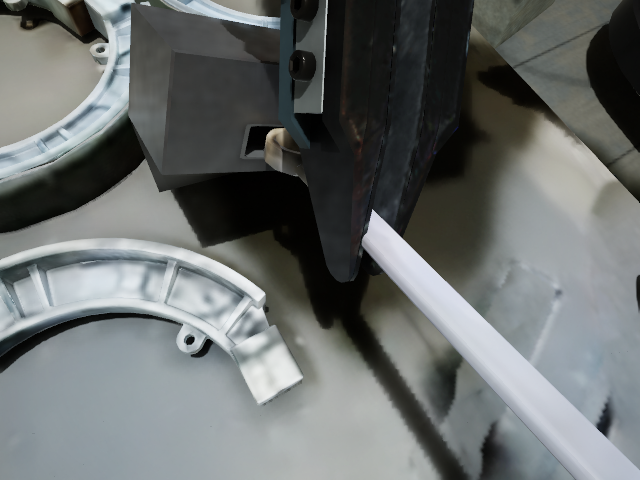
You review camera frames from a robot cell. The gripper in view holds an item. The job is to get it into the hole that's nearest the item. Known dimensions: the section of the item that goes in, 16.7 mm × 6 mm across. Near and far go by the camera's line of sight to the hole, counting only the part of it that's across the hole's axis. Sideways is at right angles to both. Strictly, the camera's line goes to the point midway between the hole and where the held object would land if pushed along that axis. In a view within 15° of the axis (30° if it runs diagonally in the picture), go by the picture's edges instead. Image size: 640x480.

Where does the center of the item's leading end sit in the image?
[281, 136]
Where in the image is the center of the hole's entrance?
[279, 142]
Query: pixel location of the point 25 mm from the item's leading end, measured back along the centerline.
[328, 185]
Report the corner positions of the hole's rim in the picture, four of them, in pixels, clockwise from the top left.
[250, 125], [313, 127], [305, 156], [243, 157]
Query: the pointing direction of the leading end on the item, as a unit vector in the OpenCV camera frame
[-0.51, -0.62, 0.60]
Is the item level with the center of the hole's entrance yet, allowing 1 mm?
yes
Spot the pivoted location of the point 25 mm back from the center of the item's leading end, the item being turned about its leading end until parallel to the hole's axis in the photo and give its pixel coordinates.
[329, 185]
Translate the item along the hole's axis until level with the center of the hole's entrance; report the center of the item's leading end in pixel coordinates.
[281, 136]
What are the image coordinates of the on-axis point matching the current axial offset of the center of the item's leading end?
[280, 142]
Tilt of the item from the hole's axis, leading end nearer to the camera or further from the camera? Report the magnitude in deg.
1° further
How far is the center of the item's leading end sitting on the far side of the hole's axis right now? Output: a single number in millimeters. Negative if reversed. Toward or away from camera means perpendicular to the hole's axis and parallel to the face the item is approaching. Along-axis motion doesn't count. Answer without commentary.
-1
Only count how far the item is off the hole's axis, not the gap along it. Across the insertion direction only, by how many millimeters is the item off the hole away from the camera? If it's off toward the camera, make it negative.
-1 mm
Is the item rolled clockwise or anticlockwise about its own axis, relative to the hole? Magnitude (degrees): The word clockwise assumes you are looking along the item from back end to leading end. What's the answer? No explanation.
3° anticlockwise
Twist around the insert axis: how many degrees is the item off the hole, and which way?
3°, counterclockwise
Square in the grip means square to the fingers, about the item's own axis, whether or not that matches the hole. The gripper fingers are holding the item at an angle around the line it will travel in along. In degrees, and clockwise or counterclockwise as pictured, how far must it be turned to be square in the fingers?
4 degrees, clockwise
